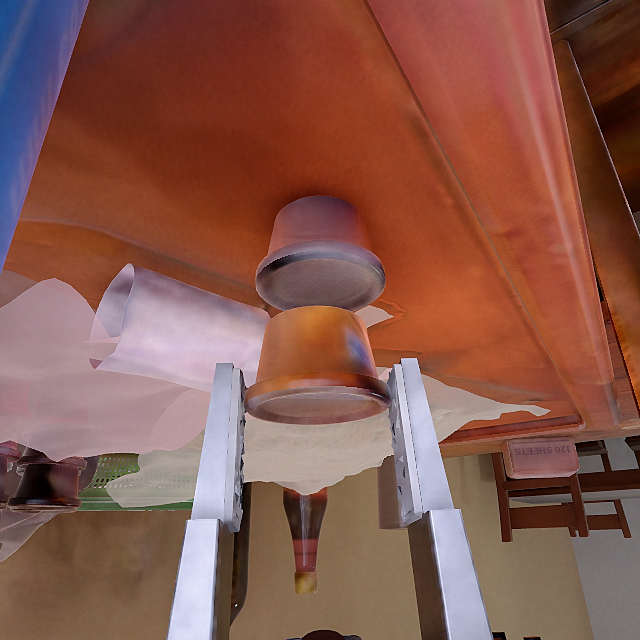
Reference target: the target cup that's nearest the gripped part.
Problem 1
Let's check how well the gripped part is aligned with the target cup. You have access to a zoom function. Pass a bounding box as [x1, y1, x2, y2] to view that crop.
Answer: [200, 220, 450, 470]
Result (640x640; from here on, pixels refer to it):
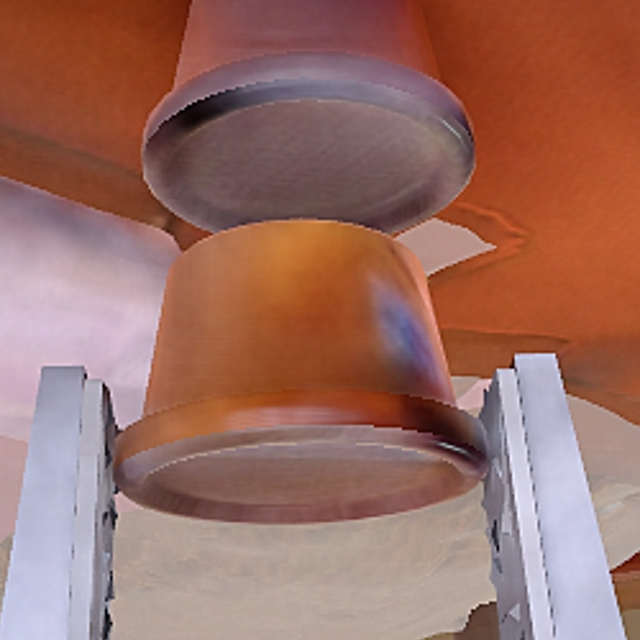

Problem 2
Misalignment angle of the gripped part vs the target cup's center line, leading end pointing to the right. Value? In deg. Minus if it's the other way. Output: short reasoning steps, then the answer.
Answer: Leading end at (294, 271)
20 mm back along its center line: (300, 436)
If it were straight, that would be at (297, 435)
The difference has a component of 2.4 px to the right
At about 8.98 px/mm, that's 2.4 / 8.98 = 0.3 mm
Its tail end leans asin(0.3 / 20) = 1° that way, so its leading end points to the left
=> -1

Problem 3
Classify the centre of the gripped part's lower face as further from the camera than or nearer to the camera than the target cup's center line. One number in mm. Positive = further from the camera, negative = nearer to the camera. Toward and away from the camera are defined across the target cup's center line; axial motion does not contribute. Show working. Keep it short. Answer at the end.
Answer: Leading end at (294, 271), target cup at (309, 178)
Gap along the axis ≈ 12.9 mm
Pushed straight on, it lands at (293, 176)
Its miss has a component of 1.9 px nearer to the camera
Scale that way ≈ 3.96 px/mm
Offset = 1.9 / 3.96 = 0.5 mm
=> -0.5
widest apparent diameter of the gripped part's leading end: 255 px
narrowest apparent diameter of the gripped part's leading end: 103 px
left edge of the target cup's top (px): (141, 181)
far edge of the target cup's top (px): (309, 251)
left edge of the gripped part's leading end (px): (166, 276)
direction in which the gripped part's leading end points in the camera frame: [-0.03, -0.91, 0.42]
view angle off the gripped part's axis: 66 degrees
